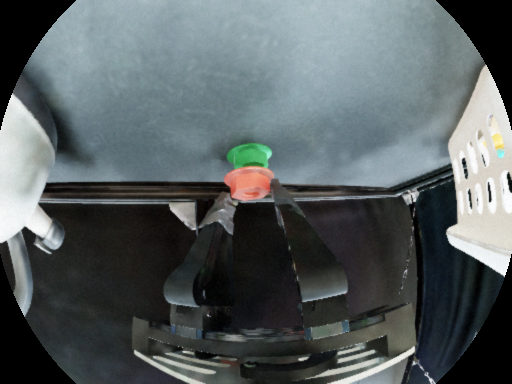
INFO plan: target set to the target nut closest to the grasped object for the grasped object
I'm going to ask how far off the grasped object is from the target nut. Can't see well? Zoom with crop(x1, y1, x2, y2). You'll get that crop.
crop(210, 140, 310, 240)
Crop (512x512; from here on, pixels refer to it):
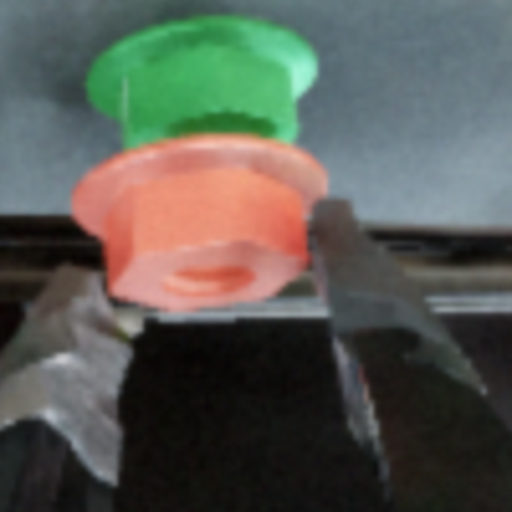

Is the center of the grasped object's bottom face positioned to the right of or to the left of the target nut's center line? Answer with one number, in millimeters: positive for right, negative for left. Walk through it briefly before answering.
Leading end at (199, 191), target nut at (209, 151)
Gap along the axis ≈ 8.3 mm
Pushed straight on, it lands at (193, 135)
Its miss has a component of 14.7 px left
Scale that way ≈ 7.09 px/mm
Offset = 14.7 / 7.09 = 2.1 mm
Final answer: -2.1

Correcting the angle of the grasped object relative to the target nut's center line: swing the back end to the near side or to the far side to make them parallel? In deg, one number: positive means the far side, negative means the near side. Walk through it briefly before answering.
If it were straight, the grasped object would be seen about 70° from end-on
It's seen about 66° from end-on
Its back end leans 70 - 66 = 4° to the near side, so its leading end points to the far side
Final answer: 4

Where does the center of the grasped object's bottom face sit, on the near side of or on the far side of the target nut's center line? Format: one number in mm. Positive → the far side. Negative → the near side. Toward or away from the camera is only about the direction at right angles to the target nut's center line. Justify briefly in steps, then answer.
Leading end at (199, 191), target nut at (209, 151)
Gap along the axis ≈ 8.3 mm
Pushed straight on, it lands at (193, 135)
Its miss has a component of 17.6 px to the near side
Scale that way ≈ 2.71 px/mm
Offset = 17.6 / 2.71 = 6.5 mm
Final answer: -6.5
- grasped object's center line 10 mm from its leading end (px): (206, 261)
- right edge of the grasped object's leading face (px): (325, 178)
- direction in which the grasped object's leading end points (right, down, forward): [-0.11, -0.94, 0.33]
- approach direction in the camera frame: [-0.11, -0.96, 0.26]
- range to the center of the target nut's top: 13.4 cm
